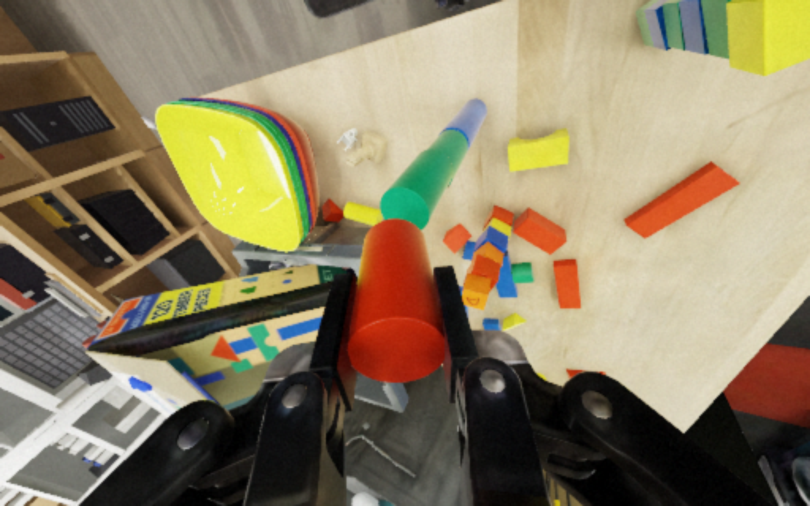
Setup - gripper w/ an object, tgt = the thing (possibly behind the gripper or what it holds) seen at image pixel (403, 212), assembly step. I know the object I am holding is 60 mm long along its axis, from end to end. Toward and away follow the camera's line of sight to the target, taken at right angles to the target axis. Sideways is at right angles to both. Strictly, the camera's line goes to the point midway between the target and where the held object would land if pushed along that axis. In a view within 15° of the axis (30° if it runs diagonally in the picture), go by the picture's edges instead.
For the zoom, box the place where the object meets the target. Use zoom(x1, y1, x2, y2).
zoom(240, 180, 470, 410)
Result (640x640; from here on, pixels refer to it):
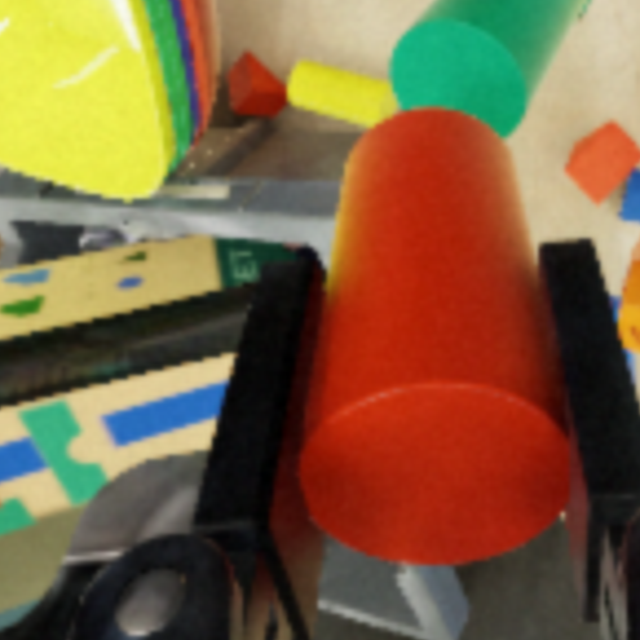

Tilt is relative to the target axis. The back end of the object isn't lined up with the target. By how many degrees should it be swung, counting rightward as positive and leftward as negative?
-16°

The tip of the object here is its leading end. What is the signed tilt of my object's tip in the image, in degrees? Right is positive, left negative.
-16°

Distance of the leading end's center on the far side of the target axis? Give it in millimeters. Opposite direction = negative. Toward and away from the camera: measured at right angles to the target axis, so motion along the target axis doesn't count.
-3.2

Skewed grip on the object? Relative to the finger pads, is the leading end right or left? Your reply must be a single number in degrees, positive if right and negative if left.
0

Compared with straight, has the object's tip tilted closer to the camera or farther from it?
Farther from the camera.

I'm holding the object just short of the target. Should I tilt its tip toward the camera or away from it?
Toward the camera.
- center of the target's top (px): (455, 89)
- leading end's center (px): (431, 184)
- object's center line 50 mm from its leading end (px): (436, 414)
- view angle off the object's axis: 32°
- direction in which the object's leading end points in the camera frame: [-0.04, -0.55, 0.84]
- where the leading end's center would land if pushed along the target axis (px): (486, 95)
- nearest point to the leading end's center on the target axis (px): (395, 176)
